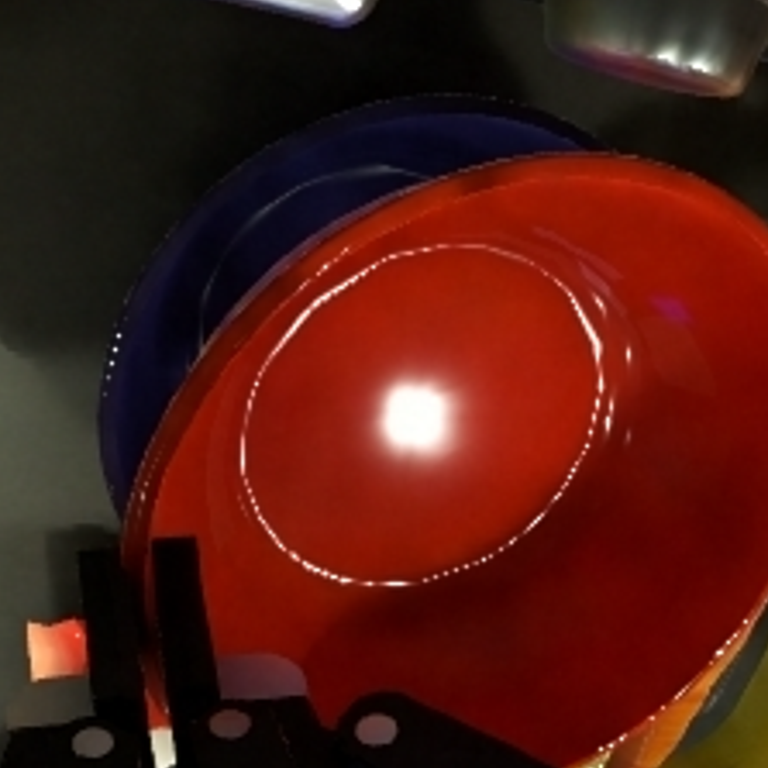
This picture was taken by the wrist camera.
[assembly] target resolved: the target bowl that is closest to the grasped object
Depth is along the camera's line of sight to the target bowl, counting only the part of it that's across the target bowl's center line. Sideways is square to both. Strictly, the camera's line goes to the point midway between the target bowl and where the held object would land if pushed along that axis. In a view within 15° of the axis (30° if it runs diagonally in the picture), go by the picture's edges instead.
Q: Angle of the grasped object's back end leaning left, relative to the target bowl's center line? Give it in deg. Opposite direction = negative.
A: -2
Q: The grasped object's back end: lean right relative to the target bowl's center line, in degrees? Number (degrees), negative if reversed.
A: 2
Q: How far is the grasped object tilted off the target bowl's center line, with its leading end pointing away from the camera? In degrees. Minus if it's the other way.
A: 2
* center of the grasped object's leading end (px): x=431, y=426
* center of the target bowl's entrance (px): x=423, y=413
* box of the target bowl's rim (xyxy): [114, 113, 683, 641]
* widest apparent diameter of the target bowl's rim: 599 px
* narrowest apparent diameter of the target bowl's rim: 489 px
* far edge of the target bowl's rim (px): x=537, y=583
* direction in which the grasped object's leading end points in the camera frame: [-0.25, -0.33, 0.91]
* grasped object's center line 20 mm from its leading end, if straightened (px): x=465, y=476
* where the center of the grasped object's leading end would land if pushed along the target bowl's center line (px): x=421, y=412
